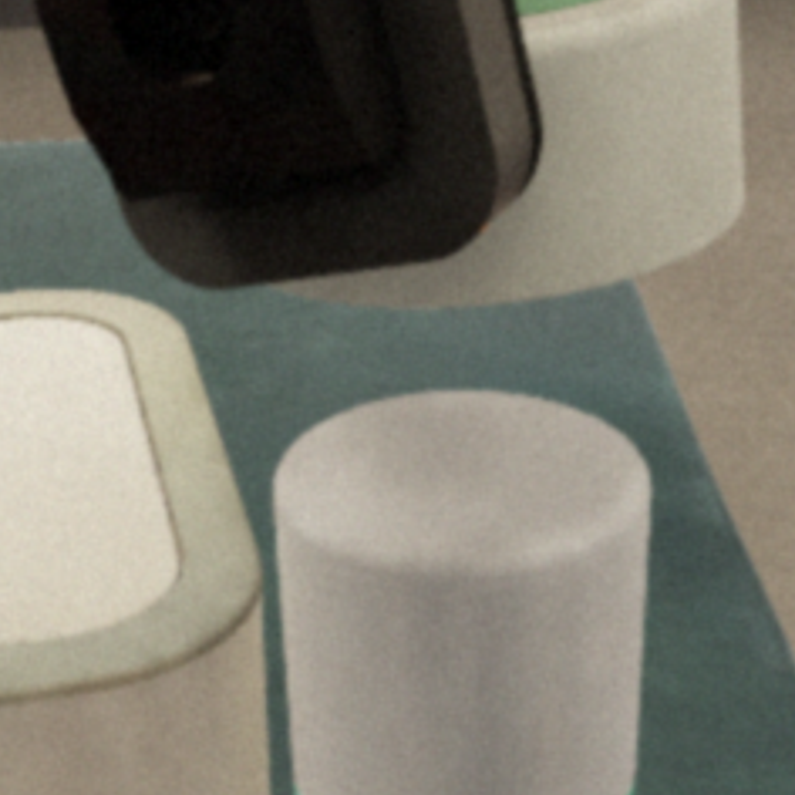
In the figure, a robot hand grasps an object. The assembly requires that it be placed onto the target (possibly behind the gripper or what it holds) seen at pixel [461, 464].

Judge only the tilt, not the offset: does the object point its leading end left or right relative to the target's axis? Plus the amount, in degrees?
right, 5 deg
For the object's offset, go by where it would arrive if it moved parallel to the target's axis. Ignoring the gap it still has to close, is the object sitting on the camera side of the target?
No
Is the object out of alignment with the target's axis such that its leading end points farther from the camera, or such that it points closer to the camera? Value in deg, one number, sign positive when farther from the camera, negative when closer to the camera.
-3
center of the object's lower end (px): (484, 217)
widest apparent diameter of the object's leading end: 514 px
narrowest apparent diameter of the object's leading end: 161 px
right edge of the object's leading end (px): (742, 193)
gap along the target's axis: 14.9 mm
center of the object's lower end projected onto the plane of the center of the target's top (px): (486, 436)
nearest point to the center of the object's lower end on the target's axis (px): (458, 241)
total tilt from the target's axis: 5 deg
